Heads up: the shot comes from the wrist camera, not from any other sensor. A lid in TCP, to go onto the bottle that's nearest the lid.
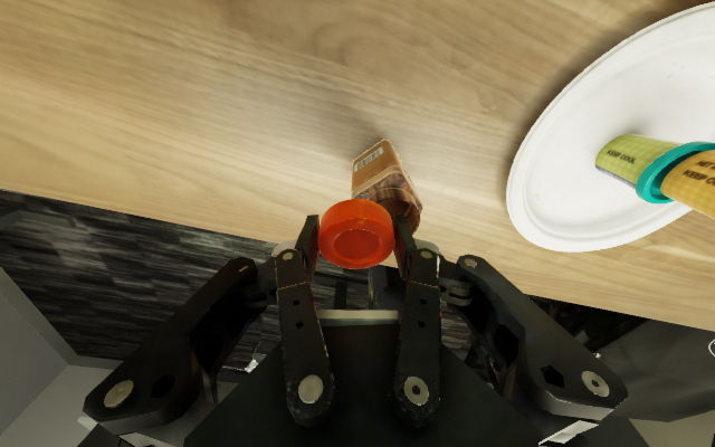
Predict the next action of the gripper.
Swing the lid's tail end 8 degrees to the near side, pivoting on its leading end. Shift the lid 22.7 mm right and 4.6 mm to the far side. Then push it straight on.
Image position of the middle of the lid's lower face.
(356, 227)
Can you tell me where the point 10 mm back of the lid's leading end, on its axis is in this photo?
(356, 239)
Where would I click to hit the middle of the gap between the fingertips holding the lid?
(356, 225)
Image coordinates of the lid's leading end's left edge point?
(321, 231)
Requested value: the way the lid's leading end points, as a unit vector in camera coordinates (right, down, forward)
[-0.03, -0.68, 0.73]
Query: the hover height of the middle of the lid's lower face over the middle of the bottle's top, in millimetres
8.4
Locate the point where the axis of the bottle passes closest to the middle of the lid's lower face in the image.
(393, 229)
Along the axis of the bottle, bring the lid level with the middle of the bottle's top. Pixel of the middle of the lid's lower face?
(356, 219)
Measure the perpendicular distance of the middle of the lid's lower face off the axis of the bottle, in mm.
23.2
